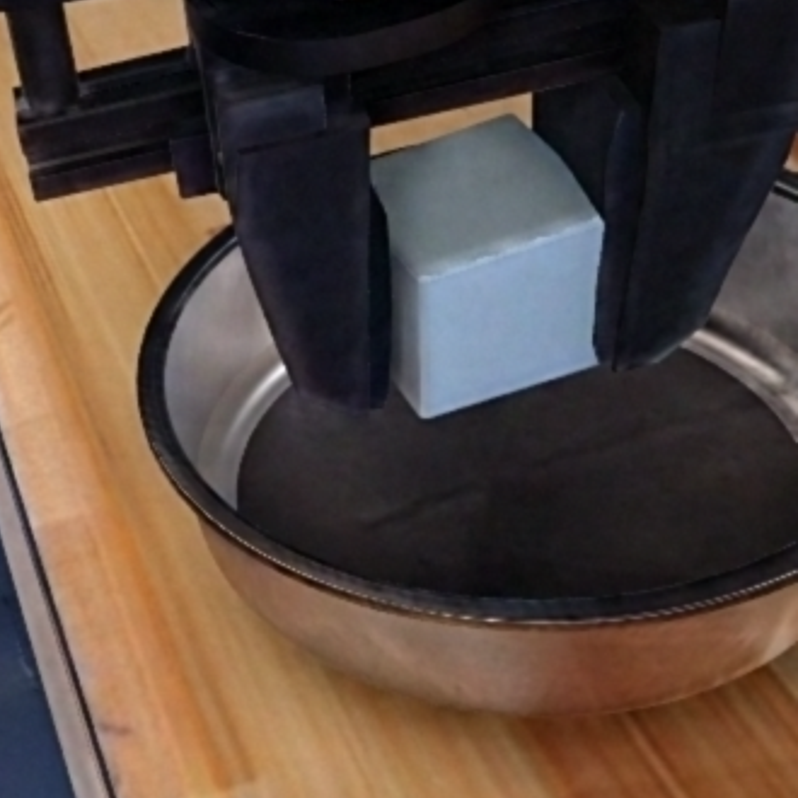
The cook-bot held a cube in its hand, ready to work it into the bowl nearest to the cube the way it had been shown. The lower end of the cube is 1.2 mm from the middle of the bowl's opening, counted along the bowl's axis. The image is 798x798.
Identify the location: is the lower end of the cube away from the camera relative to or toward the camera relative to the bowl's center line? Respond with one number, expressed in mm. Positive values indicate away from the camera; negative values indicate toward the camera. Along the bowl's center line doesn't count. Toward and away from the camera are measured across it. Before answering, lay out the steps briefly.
Leading end at [464, 336], bowl at [502, 332]
Gap along the axis ≈ 1.2 mm
Pushed straight in, it lands at [464, 343]
Its miss has a component of 9.9 px toward the camera
Scale that way ≈ 5.01 px/mm
Offset = 9.9 / 5.01 = 2.0 mm
So: -2.0
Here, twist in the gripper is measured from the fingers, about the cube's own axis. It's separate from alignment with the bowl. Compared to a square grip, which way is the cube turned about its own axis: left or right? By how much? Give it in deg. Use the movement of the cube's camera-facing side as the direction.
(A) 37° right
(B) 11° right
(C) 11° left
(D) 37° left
B
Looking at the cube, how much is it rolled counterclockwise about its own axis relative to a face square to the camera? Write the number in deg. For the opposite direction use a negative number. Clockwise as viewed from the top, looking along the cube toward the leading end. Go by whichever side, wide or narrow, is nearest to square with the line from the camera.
+26
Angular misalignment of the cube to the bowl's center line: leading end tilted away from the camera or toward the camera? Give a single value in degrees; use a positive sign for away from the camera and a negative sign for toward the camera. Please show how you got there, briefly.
Leading end at [464, 336]
20 mm back along its center line: [465, 211]
If it were straight, that would be at [463, 209]
The difference has a component of 1.7 px toward the camera
At about 4.91 px/mm, that's 1.7 / 4.91 = 0.3 mm
Its top leans asin(0.3 / 20) = 1° that way, so its leading end points away from the camera
So: +1
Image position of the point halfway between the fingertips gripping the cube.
[465, 343]
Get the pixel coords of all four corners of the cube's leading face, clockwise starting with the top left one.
[337, 310], [506, 255], [608, 365], [419, 424]
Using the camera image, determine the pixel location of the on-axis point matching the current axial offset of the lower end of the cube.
[502, 325]
